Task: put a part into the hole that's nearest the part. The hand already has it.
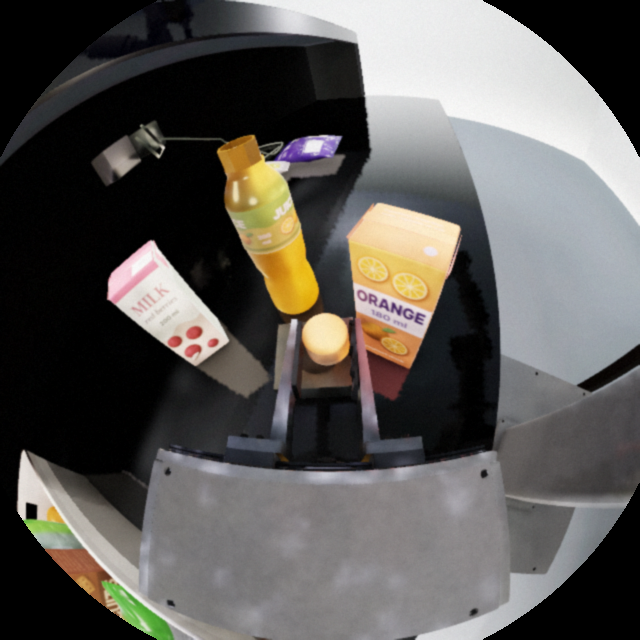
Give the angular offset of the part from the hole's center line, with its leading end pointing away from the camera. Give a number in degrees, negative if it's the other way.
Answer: 3
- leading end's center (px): (328, 344)
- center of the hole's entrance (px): (317, 352)
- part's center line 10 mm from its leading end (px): (326, 338)
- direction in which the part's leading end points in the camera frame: [0.16, 0.47, 0.87]
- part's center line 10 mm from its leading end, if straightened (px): (325, 337)
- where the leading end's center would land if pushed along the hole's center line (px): (330, 351)
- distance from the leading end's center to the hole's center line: 9.9 mm
